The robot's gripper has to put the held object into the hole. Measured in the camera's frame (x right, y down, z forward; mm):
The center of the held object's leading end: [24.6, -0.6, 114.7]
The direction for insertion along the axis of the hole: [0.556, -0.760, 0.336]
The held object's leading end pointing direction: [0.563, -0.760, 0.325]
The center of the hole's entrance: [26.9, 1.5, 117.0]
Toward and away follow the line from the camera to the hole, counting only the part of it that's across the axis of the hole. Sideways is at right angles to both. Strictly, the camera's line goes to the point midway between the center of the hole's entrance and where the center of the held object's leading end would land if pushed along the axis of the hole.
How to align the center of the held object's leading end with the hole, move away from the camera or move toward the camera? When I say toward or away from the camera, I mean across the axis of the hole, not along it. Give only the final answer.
Away
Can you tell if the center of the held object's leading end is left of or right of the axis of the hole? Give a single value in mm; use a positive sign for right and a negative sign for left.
-2.5
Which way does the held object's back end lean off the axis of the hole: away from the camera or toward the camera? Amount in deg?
0.6° away
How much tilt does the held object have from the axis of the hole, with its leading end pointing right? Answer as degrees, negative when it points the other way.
0.5
